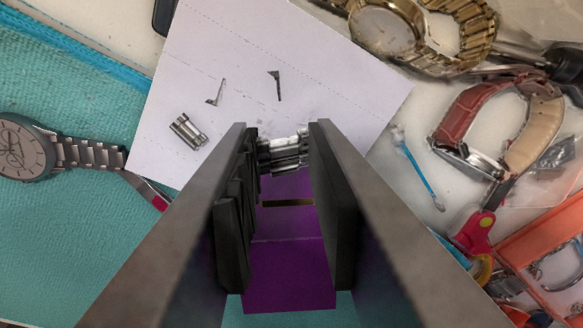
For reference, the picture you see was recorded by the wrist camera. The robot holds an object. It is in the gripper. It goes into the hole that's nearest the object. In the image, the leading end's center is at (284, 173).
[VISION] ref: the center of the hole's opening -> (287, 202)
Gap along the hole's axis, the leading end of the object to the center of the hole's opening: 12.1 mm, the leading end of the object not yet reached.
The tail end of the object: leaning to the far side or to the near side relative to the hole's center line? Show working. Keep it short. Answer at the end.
If it were straight, the object would be seen about 63° from end-on
It's seen about 49° from end-on
Its tail end leans 63 - 49 = 14° to the near side, so its leading end points to the far side
=> near side
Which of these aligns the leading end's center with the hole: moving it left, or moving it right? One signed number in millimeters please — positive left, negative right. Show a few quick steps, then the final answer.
Leading end at (284, 173), hole at (287, 202)
Gap along the axis ≈ 12.1 mm
Pushed straight in, it lands at (286, 203)
Its miss has a component of 0.9 px left
Scale that way ≈ 2.76 px/mm
Offset = 0.9 / 2.76 = 0.3 mm
=> -0.3
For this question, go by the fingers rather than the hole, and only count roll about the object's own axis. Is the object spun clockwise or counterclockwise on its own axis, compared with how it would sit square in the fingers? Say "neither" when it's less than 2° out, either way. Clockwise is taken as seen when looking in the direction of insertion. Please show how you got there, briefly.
Across its leading end, its midline runs from (270, 176) to (298, 170)
Square in the fingers, that would run from (270, 174) to (299, 172)
So it's rolled about 15° counterclockwise
=> counterclockwise
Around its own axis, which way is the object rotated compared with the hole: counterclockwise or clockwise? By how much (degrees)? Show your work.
Across its leading end, its midline runs from (270, 176) to (298, 170)
Matched to the hole, that would run from (270, 173) to (299, 172)
So it's rolled about 16° counterclockwise
=> counterclockwise, 16°
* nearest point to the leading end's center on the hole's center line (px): (285, 173)
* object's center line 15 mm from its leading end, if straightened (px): (281, 131)
